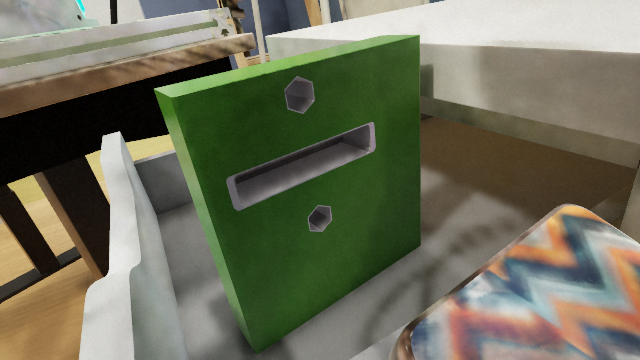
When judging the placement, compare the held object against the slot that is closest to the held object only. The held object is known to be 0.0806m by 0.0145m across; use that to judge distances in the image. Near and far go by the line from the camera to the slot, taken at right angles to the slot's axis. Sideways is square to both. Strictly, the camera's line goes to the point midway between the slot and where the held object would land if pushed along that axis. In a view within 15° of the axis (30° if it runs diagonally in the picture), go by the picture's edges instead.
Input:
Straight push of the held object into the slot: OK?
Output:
Not yet. Swing the held object's rear end 16 degrees toward the top of the picture and 15 degrees nearer to the camera, pivoting on its leading end. Shift the held object 5 mm toward the top of the picture and 7 mm further from the camera. Then guide it straight in.
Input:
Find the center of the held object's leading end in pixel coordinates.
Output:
[485, 266]
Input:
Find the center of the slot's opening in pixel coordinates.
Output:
[311, 162]
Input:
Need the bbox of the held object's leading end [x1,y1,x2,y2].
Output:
[383, 198, 566, 353]
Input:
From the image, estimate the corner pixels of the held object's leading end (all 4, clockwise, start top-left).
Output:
[397, 330], [566, 198], [541, 226], [383, 353]
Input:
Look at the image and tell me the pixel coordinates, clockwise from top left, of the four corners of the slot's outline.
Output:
[233, 176], [369, 123], [371, 151], [241, 208]
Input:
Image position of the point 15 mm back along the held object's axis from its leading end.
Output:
[534, 309]
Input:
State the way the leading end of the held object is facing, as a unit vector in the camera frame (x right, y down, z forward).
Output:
[-0.57, -0.61, 0.54]
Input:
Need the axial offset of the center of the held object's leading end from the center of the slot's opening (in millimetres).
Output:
102
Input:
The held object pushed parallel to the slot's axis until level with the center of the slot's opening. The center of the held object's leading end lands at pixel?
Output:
[297, 166]
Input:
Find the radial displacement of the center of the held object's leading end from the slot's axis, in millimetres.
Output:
8
